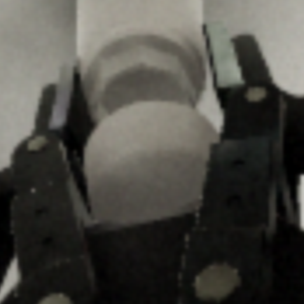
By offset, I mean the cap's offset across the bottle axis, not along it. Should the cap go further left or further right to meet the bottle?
left
